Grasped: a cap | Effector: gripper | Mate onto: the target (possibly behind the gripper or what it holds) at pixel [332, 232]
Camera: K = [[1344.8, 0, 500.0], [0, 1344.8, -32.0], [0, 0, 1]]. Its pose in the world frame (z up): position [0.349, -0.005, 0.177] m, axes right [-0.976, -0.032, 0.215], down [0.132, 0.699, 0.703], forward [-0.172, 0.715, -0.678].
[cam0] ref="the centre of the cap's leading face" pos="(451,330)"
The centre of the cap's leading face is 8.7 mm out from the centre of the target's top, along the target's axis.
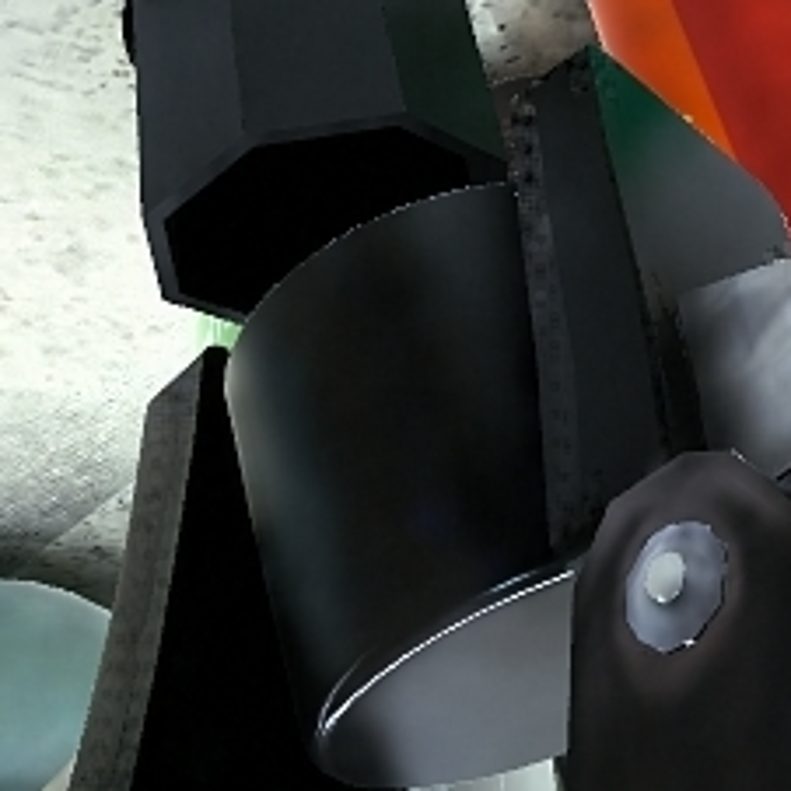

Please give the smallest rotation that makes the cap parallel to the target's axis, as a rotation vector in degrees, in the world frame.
[-2, 5, 0]
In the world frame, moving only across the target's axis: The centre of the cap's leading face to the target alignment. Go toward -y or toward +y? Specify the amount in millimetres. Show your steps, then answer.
Move to the right ≈ -7.4 mm, along [-1.00, -0.07, 0.00]
Move away from the viewer ≈ -2.8 mm, along [-0.07, 1.00, 0.00]
y: -7.4 × -0.07 + -2.8 × 1.0 = -2.3 mm
Answer: 2.3 mm -y
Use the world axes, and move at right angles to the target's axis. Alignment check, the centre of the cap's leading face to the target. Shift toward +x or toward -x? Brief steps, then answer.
Move to the right ≈ -7.4 mm, along [-1.00, -0.07, 0.00]
Move away from the viewer ≈ -2.8 mm, along [-0.07, 1.00, 0.00]
x: -7.4 × -1.0 + -2.8 × -0.07 = 7.6 mm
Answer: +x
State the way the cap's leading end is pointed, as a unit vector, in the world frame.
[0.09, 0.04, -1.00]
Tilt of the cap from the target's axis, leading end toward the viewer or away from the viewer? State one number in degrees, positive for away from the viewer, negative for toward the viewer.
2
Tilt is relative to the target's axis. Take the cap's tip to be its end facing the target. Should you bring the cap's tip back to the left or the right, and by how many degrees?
The right, 5°
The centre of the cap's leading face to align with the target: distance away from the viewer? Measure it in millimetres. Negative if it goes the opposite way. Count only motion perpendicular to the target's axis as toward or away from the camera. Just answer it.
-2.8
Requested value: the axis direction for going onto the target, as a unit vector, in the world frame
[0.00, 0.00, -1.00]
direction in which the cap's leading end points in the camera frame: [-0.30, -0.66, 0.69]
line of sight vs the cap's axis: 60 degrees
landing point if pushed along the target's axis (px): (430,232)
